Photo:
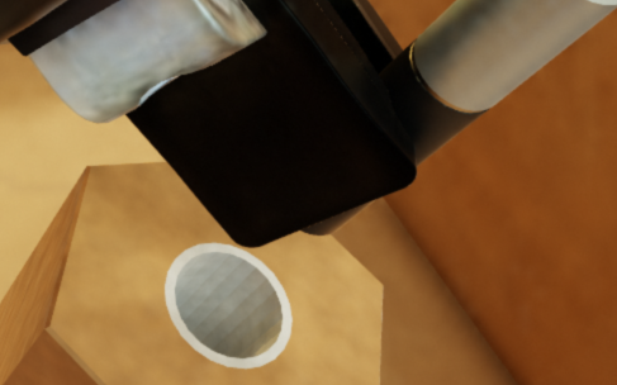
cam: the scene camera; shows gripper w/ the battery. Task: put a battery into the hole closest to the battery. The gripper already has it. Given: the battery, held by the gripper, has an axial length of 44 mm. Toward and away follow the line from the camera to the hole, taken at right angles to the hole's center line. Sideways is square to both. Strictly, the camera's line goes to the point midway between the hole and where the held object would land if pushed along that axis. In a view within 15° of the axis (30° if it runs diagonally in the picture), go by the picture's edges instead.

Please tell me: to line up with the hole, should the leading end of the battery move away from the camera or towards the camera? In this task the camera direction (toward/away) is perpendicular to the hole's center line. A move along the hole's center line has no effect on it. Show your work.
Leading end at [307, 200], hole at [229, 303]
Gap along the axis ≈ 17.7 mm
Pushed straight in, it lands at [237, 270]
Its miss has a component of 29.7 px away from the camera
Scale that way ≈ 5.66 px/mm
Offset = 29.7 / 5.66 = 5.2 mm
=> Towards
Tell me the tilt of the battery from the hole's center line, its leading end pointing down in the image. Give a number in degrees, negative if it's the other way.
-3
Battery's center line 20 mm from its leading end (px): [415, 104]
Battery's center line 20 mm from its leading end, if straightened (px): [407, 98]
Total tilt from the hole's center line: 3°
